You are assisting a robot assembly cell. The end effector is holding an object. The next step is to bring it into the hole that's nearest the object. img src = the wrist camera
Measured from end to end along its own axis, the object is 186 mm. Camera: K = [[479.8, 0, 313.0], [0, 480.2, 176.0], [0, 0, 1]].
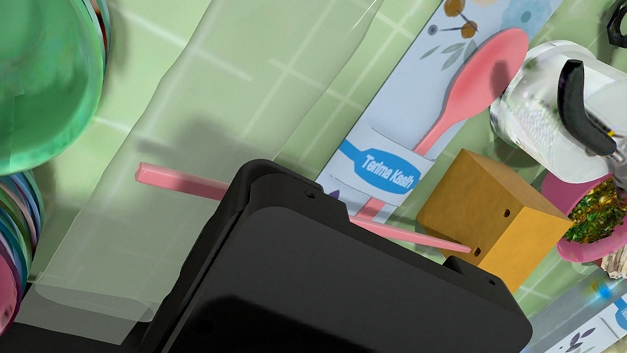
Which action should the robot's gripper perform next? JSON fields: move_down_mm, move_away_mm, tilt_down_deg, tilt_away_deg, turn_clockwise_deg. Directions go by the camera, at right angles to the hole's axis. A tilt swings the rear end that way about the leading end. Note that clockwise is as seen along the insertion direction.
{"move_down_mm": -0.2, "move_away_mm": -3.5, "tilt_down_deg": 0, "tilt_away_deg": 8, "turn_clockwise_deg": 0}

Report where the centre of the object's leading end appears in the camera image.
[468, 249]

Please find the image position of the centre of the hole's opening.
[476, 251]

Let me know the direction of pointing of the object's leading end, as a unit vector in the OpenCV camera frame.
[0.79, 0.23, 0.57]

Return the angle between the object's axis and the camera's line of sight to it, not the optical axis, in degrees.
35.8°

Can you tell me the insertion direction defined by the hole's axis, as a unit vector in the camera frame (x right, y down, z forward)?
[0.85, 0.25, 0.46]

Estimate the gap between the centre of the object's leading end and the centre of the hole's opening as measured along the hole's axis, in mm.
2.9 mm

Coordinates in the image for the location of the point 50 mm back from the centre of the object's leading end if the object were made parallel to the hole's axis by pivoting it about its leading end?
[399, 232]

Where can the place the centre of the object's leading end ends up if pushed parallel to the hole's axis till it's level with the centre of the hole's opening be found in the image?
[472, 250]
